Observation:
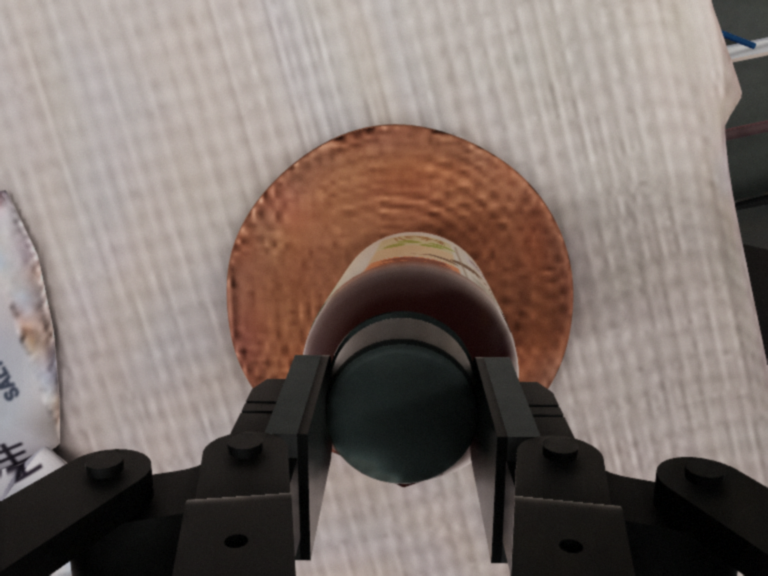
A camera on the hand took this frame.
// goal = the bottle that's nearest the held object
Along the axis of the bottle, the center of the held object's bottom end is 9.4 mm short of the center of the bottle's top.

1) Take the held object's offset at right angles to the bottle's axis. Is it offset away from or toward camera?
Toward
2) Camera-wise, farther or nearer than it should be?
Nearer
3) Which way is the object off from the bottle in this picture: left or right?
left
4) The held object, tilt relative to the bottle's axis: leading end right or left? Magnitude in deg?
Left, 1 degree
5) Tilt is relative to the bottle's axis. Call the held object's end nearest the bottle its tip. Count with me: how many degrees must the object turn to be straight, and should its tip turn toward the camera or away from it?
6 degrees, away from the camera.
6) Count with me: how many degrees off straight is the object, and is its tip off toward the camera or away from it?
6 degrees, toward the camera.
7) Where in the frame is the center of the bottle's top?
(405, 434)
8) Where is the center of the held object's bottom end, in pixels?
(402, 380)
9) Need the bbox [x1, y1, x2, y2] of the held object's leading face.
[330, 311, 474, 446]
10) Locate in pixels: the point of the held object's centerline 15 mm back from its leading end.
(401, 410)
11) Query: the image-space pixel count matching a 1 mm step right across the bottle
4.6
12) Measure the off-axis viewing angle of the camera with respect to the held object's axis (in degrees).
21 degrees
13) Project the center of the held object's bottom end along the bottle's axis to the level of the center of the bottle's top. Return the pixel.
(403, 369)
